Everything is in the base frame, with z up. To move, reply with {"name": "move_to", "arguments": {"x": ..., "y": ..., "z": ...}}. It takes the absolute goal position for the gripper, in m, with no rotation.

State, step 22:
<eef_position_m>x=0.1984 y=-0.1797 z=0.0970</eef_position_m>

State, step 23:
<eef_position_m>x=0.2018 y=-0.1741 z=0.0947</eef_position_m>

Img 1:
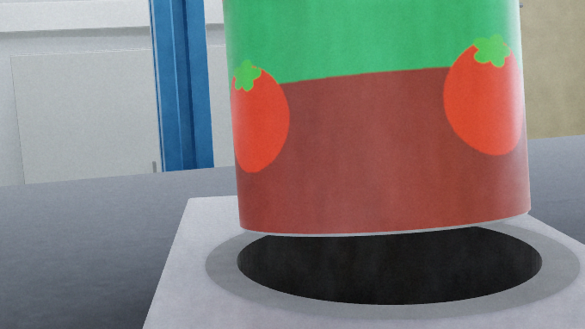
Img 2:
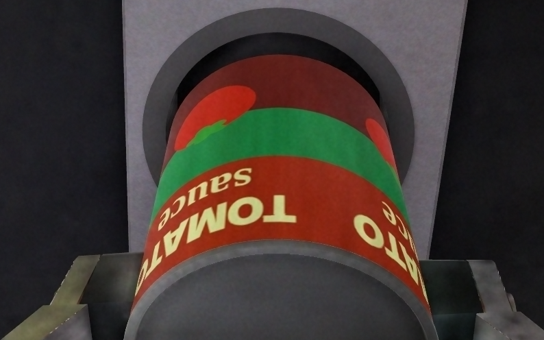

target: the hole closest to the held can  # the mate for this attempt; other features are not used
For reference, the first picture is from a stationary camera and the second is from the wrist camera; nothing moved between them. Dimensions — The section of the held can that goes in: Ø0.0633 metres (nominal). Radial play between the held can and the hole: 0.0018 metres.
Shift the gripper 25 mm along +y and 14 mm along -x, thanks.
{"name": "move_to", "arguments": {"x": 0.1878, "y": -0.1491, "z": 0.0947}}

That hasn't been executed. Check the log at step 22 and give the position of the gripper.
x=0.1984 y=-0.1797 z=0.0970
